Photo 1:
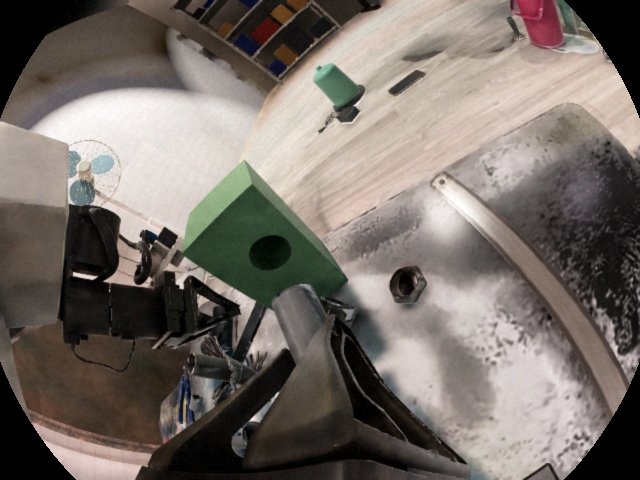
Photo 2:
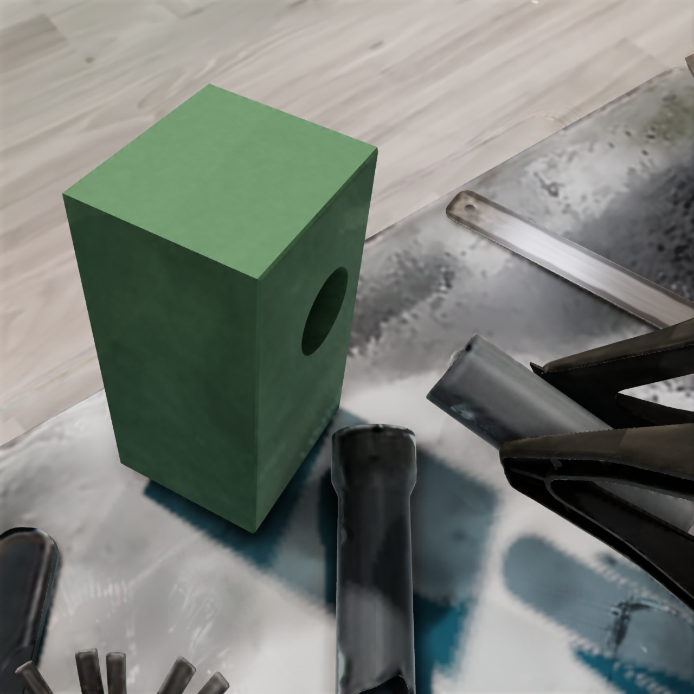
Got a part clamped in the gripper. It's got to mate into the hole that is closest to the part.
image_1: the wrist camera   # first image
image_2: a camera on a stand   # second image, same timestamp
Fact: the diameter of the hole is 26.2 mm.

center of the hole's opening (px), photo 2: x=325, y=311
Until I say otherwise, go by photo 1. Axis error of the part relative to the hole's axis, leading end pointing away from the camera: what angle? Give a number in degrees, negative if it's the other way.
-13.4
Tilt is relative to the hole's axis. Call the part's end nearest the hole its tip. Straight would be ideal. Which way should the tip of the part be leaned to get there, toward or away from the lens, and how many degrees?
Away from the lens, 13.4°
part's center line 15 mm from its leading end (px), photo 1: x=303, y=321
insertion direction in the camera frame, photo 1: [-0.36, -0.54, 0.76]
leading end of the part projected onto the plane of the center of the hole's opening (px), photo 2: x=329, y=311
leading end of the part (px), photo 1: x=292, y=295
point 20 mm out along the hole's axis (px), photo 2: x=391, y=340
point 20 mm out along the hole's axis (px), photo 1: x=278, y=275
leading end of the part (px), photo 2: x=449, y=363
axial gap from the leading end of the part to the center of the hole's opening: 36 mm
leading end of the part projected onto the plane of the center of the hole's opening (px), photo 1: x=275, y=252
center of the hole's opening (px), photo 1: x=270, y=253
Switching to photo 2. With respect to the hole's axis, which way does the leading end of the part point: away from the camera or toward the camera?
toward
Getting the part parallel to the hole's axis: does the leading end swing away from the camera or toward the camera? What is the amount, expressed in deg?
6.6 degrees away
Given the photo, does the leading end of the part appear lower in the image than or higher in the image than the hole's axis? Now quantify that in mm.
1 mm higher
